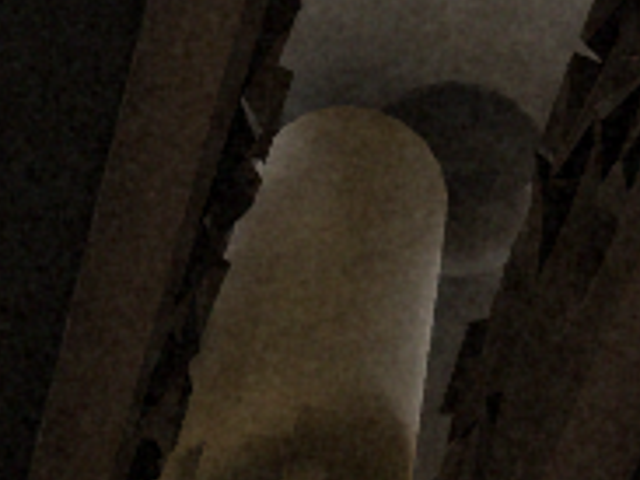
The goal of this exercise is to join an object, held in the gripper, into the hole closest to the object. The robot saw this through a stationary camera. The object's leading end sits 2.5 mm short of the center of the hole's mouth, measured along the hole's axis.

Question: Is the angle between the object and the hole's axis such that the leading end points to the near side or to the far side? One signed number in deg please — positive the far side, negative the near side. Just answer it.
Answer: +1
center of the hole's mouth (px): (453, 180)
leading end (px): (350, 195)
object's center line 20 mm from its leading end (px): (317, 333)
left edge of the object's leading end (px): (253, 175)
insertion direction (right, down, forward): [-0.01, -0.41, 0.91]
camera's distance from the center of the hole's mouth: 14.3 cm
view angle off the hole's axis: 19 degrees
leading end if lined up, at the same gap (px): (451, 195)
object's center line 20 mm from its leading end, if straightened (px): (313, 340)
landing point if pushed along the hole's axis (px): (354, 180)
